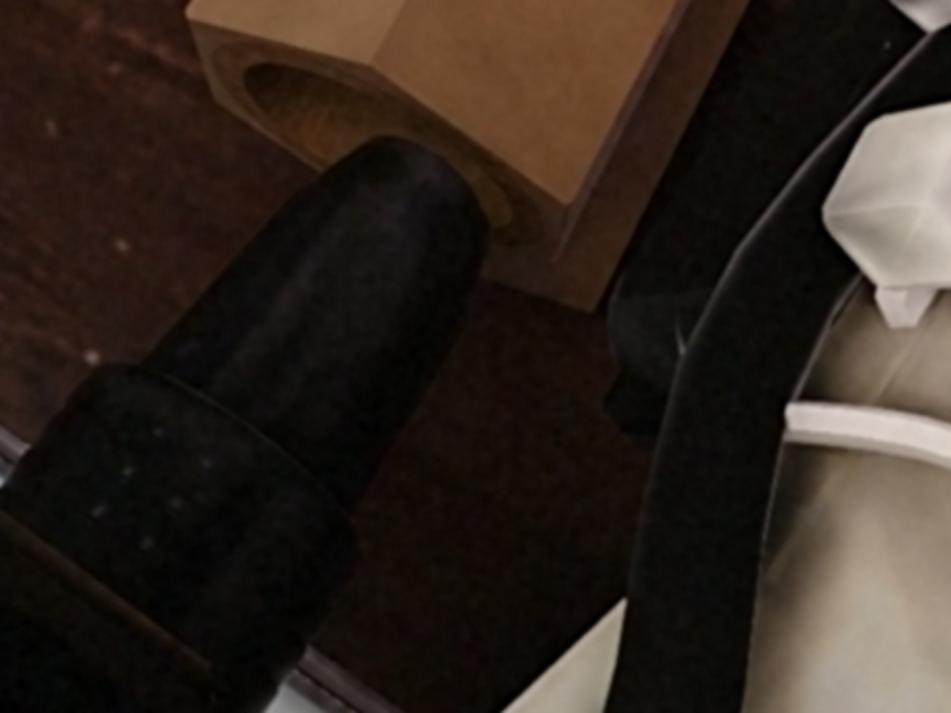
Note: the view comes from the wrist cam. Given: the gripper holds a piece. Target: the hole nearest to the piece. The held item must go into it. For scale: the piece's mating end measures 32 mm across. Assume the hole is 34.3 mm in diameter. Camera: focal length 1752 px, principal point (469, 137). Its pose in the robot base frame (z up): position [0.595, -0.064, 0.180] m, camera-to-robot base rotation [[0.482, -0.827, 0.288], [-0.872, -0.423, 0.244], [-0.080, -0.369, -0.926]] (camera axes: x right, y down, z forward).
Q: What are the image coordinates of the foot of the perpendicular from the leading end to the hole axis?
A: (357, 182)
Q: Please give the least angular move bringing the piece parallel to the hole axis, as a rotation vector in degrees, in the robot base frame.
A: [0, -9, 5]
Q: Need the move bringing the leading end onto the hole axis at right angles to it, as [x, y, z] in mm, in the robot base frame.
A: [-0.3, 11.0, -12.2]
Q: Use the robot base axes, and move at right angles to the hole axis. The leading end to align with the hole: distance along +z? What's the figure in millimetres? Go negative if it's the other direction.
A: -12.2
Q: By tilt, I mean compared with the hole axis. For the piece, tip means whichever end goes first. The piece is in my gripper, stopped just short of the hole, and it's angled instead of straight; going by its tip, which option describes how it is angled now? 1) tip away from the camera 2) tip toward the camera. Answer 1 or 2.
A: 1
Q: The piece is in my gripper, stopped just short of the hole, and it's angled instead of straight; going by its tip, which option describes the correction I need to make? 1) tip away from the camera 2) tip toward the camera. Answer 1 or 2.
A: 2
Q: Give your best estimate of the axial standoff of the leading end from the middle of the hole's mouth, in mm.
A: 4.5 mm
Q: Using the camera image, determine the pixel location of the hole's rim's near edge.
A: (395, 108)
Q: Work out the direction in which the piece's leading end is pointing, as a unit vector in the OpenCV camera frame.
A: [0.53, -0.74, 0.42]
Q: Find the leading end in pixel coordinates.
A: (433, 185)
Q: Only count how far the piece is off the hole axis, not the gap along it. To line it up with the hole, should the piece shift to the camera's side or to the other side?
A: the other side
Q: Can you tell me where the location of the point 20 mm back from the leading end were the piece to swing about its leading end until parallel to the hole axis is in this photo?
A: (341, 353)
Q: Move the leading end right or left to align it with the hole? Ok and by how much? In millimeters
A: left, 7.3 mm
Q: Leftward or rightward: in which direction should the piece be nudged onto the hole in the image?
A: Leftward
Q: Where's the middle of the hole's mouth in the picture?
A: (376, 148)
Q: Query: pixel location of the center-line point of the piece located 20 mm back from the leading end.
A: (324, 335)
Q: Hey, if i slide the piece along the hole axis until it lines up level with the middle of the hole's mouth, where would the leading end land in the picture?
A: (453, 148)
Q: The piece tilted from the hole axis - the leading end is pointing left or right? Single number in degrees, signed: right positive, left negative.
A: 7.0
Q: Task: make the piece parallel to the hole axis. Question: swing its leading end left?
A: yes
